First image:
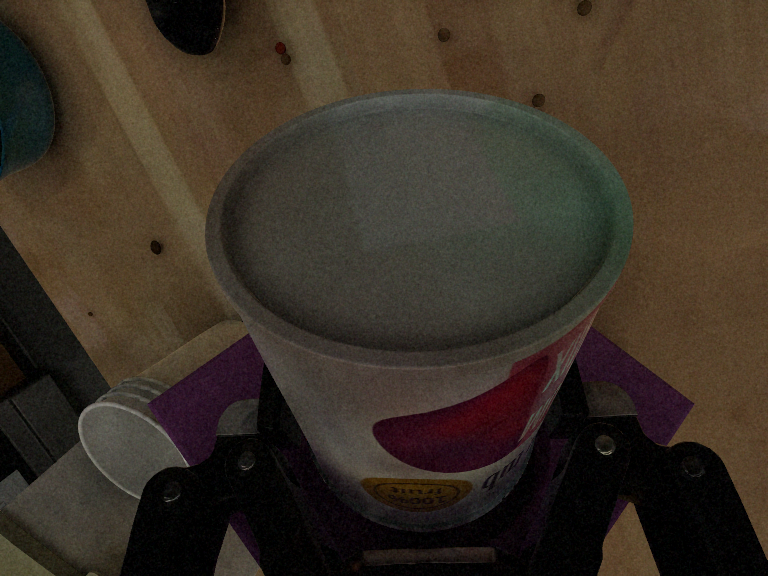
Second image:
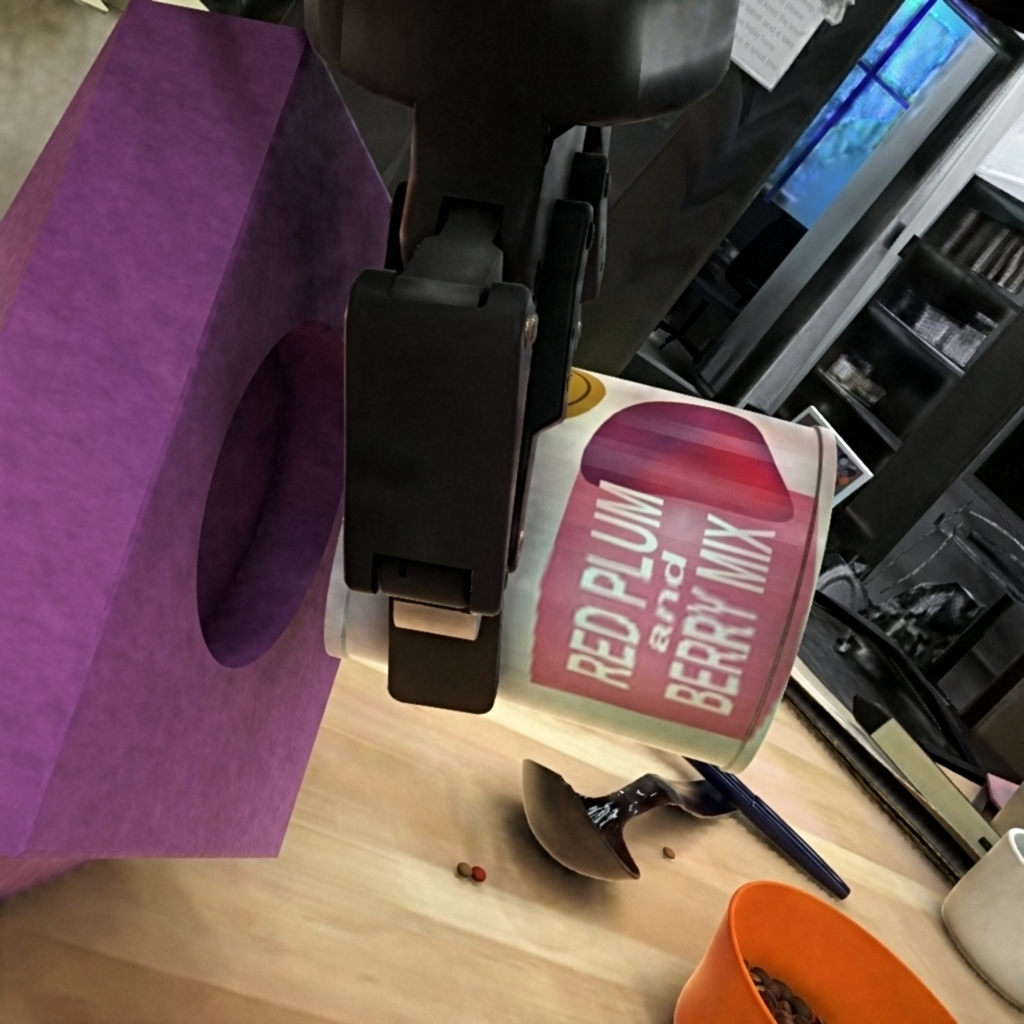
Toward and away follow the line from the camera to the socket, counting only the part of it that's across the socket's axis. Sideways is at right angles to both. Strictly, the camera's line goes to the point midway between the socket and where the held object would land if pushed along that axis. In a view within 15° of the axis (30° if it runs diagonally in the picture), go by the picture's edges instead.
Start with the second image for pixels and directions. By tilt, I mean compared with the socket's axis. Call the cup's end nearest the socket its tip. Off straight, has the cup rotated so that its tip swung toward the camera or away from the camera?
Toward the camera
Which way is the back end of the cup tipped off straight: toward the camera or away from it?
The back end is tipped away from the camera.
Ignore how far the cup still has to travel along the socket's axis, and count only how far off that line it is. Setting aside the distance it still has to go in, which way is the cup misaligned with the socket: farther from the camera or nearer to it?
Farther
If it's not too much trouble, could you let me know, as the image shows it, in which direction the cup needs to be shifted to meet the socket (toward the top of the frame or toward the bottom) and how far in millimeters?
Toward the bottom of the frame, 6.6 mm
